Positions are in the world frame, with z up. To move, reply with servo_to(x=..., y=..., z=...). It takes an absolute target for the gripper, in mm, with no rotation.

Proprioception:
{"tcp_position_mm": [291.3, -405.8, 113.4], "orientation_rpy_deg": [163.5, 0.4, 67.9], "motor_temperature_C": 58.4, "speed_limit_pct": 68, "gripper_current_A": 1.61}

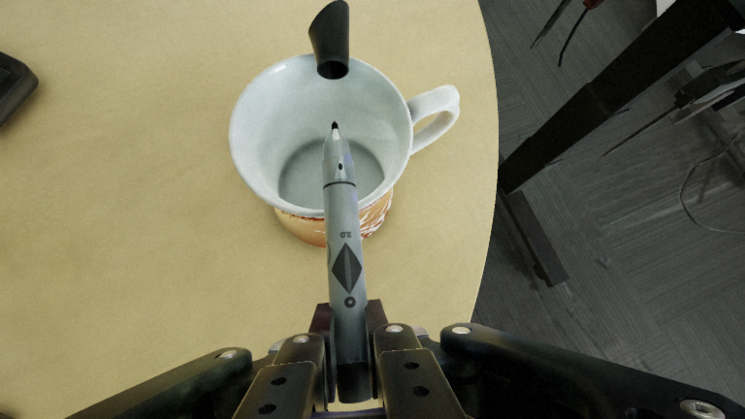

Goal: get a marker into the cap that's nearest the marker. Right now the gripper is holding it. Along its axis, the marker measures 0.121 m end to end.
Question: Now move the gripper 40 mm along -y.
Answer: servo_to(x=291.3, y=-445.8, z=113.4)
